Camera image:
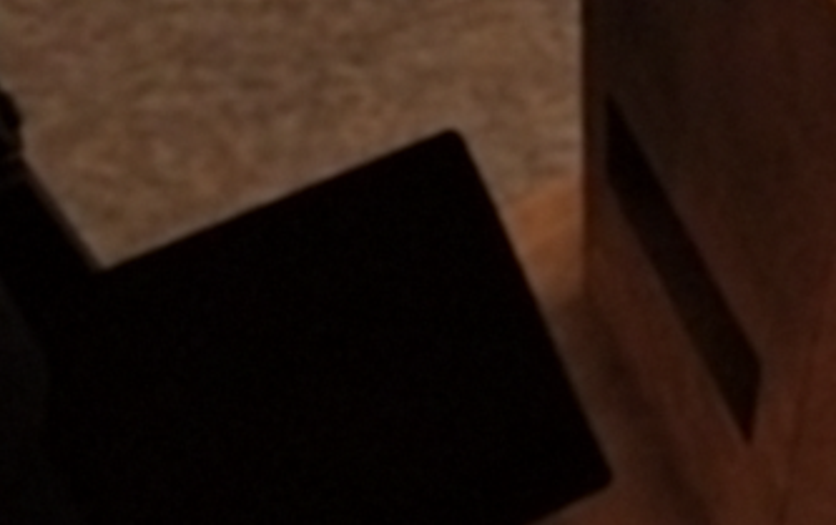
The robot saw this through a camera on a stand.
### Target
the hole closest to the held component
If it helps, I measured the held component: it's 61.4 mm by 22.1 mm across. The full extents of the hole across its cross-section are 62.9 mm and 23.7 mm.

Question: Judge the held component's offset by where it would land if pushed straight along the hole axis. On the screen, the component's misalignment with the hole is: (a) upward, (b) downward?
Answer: (a) upward

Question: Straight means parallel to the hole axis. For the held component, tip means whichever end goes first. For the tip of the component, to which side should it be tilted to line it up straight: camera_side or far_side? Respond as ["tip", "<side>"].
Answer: ["tip", "far_side"]

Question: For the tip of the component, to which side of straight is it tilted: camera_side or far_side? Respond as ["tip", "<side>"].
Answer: ["tip", "camera_side"]

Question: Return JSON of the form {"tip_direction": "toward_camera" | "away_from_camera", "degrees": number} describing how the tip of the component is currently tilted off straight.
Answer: {"tip_direction": "toward_camera", "degrees": 11.9}

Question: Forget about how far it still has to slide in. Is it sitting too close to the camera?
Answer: Yes

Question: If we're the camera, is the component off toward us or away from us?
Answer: toward us

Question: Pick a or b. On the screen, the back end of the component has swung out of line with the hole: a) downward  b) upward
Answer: a

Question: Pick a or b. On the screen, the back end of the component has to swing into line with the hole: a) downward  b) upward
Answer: b
